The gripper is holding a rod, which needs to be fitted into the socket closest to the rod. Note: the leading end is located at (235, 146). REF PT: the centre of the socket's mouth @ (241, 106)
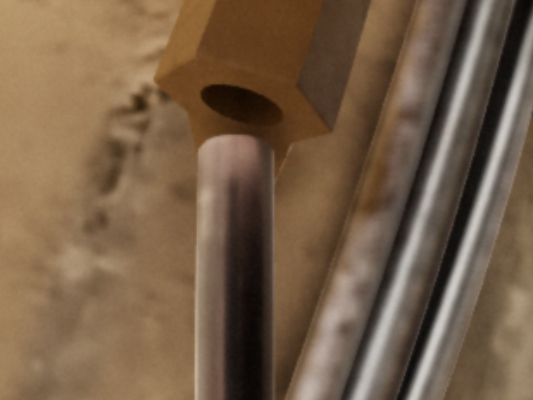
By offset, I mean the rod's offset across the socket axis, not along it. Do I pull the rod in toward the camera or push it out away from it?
Pull it in toward the camera, 9 mm.
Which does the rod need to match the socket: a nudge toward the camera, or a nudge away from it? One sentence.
It needs a nudge toward the camera.
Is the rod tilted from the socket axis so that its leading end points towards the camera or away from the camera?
away
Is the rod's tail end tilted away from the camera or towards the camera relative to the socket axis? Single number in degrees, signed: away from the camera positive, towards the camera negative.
-2.8
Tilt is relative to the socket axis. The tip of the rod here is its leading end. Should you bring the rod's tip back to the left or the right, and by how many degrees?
The right, 16.5°
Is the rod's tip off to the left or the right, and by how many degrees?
The left, 16.5°
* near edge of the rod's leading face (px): (240, 132)
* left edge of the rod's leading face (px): (198, 144)
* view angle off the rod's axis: 68.7°
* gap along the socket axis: 3 mm
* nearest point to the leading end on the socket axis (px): (235, 125)
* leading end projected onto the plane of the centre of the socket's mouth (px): (241, 128)
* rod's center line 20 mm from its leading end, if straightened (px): (198, 260)
